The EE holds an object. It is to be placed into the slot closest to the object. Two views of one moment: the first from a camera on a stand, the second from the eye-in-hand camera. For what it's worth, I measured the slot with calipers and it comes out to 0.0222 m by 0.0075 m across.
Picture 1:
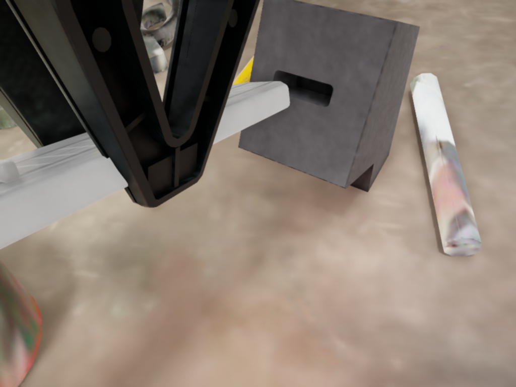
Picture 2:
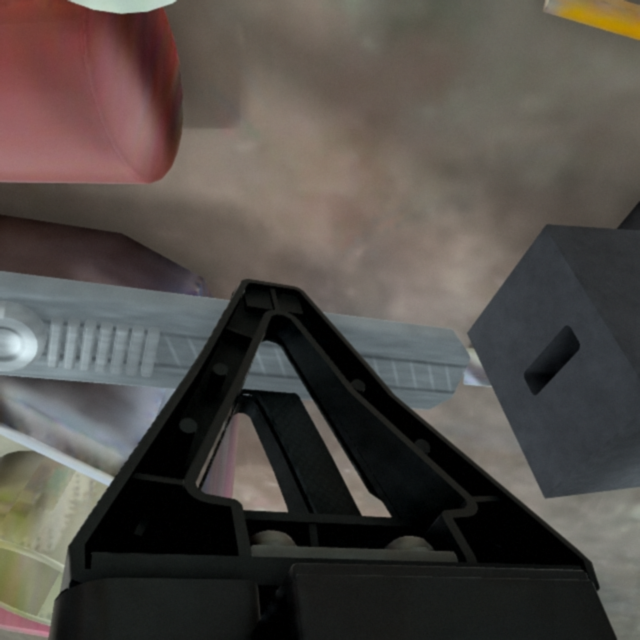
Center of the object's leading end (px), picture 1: (265, 92)
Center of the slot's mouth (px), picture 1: (301, 88)
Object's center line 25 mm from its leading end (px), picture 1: (209, 114)
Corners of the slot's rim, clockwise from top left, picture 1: (275, 69), (334, 85), (328, 108), (271, 90)
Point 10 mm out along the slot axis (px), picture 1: (288, 90)
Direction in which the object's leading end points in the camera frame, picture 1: [0.54, -0.40, 0.74]
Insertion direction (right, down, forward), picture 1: [0.50, -0.30, 0.81]
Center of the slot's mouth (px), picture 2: (550, 361)
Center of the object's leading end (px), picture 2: (458, 372)
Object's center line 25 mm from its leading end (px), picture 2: (363, 361)
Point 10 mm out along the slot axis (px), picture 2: (518, 362)
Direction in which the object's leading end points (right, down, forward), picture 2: [0.93, 0.12, 0.34]
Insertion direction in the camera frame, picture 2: [0.92, 0.00, 0.39]
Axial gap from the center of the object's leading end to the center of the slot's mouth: 28.1 mm
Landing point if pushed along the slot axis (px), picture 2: (550, 369)
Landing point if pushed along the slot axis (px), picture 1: (305, 84)
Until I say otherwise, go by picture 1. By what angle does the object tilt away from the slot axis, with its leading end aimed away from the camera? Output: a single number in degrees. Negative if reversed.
-5
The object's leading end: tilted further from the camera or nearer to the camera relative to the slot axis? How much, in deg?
Nearer, 5°
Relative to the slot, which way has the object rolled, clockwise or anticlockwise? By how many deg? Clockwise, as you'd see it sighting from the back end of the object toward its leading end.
Anticlockwise, 17°
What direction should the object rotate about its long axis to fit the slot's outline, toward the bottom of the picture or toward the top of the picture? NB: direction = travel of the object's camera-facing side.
Down
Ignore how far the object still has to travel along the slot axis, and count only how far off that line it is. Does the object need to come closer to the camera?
No.
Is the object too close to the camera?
Yes.
